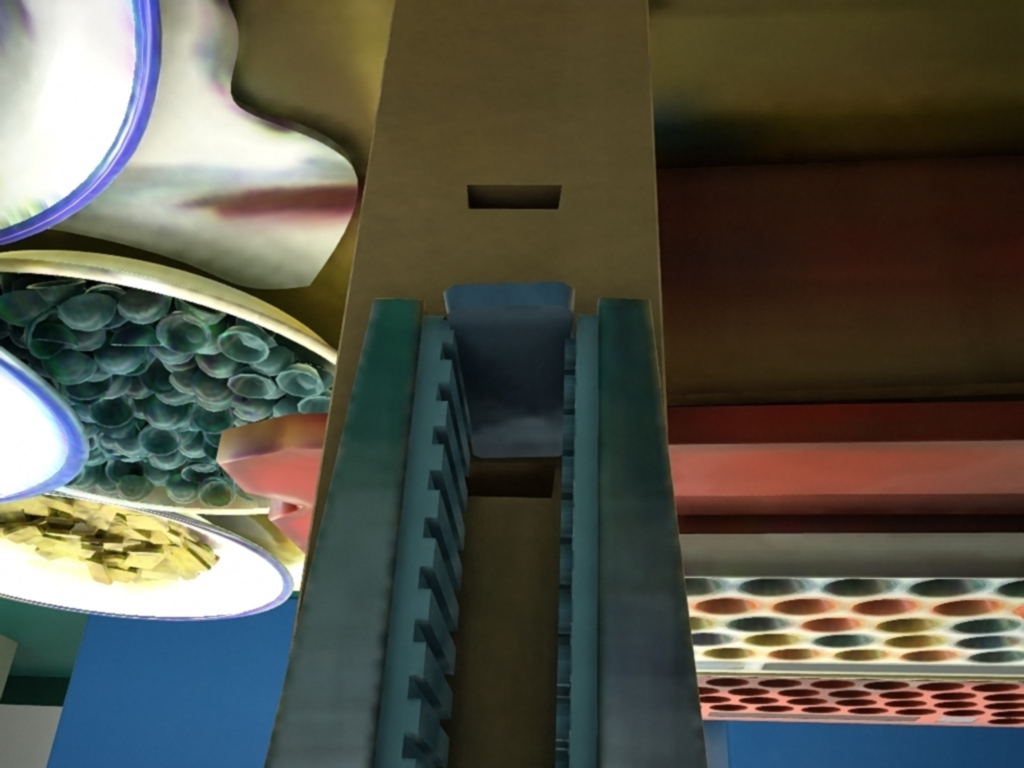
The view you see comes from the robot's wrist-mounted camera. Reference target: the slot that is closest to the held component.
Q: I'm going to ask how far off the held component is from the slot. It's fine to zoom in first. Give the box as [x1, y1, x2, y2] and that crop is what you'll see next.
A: [360, 220, 680, 540]
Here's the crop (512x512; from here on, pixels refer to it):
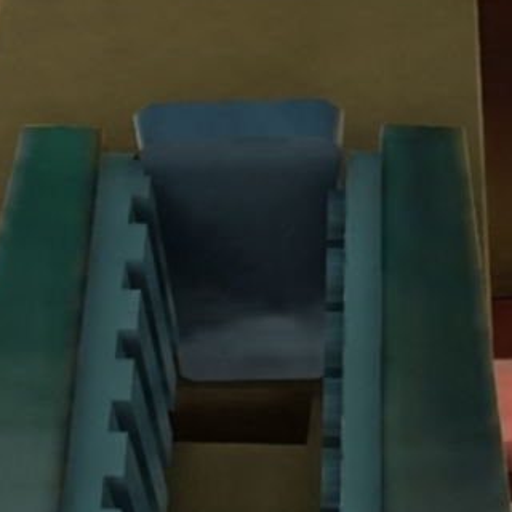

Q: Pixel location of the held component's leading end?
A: (255, 368)

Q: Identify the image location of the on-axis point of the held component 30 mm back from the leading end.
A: (240, 159)

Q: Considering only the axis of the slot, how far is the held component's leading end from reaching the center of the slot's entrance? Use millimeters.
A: 4.7 mm

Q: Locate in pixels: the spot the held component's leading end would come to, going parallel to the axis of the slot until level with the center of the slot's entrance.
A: (257, 394)

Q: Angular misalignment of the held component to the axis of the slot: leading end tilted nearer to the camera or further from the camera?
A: further

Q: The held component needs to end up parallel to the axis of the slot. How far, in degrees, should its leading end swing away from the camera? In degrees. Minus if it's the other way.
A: -2

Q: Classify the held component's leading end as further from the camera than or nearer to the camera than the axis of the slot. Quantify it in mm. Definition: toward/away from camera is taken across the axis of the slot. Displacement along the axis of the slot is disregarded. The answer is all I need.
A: further, 1.5 mm

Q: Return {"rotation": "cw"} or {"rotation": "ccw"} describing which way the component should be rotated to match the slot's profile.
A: {"rotation": "cw"}

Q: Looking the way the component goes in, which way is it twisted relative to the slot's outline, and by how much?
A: Counterclockwise, 3°

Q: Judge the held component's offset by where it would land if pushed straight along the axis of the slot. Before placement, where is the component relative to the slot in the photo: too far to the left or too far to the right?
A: It's too far to the right.

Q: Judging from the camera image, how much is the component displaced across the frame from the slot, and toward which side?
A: 3.0 mm toward the right

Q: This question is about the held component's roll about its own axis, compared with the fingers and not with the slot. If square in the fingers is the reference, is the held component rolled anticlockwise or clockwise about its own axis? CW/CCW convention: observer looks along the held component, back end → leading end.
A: anticlockwise
